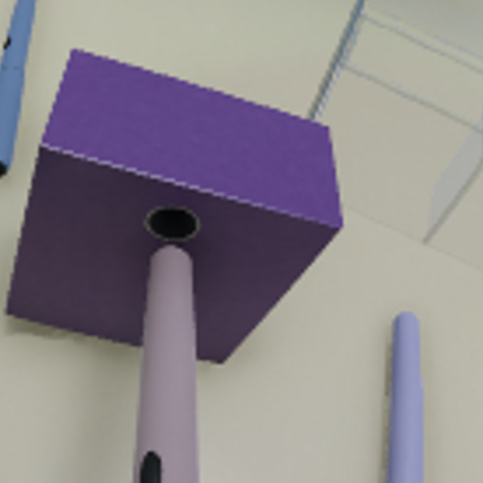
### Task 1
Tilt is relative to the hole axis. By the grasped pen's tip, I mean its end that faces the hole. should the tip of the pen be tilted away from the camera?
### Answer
no
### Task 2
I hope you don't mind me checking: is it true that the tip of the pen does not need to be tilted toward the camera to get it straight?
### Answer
No
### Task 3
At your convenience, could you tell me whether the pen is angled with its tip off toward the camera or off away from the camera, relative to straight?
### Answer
Away
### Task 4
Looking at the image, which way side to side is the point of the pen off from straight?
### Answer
Left
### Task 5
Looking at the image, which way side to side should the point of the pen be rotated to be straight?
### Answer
Right
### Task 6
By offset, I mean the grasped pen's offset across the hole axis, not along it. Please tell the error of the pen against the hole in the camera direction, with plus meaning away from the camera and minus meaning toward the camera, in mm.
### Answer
+9.5 mm
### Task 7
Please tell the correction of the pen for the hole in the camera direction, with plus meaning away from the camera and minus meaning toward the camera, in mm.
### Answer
-9.5 mm
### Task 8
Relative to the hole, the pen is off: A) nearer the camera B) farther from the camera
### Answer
B
